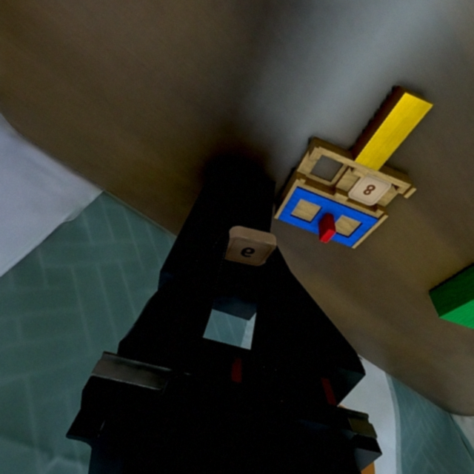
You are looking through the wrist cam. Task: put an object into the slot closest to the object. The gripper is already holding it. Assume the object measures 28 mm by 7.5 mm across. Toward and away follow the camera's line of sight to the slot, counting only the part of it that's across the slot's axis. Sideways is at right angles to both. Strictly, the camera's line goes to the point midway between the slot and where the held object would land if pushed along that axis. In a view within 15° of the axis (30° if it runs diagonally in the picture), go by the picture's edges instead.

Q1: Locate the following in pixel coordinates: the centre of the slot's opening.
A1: [236, 260]

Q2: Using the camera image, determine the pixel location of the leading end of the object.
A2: [241, 258]

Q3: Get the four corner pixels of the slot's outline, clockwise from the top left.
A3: [217, 248], [258, 262], [256, 272], [214, 258]

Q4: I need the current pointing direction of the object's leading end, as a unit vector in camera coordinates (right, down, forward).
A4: [-0.28, 0.54, 0.79]

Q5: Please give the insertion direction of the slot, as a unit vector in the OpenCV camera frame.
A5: [-0.29, 0.65, 0.70]

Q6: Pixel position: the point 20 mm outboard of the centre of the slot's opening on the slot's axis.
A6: [246, 240]

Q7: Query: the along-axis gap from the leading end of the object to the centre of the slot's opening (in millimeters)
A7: 1.7

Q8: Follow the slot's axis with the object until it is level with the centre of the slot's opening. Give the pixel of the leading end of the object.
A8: [240, 259]

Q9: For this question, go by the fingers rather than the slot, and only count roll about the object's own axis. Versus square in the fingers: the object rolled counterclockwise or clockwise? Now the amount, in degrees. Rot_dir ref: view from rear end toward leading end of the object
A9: 6° counterclockwise

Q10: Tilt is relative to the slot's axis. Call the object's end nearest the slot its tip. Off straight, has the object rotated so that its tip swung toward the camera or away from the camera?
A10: Away from the camera

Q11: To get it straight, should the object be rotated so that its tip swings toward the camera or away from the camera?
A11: Toward the camera

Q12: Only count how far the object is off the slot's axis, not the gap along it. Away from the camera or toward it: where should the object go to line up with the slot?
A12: Toward it

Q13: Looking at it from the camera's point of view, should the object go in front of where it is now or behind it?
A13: front

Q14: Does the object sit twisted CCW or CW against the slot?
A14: It sits twisted 8° CCW.

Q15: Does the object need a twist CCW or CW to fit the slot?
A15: It needs an 8° twist CW.
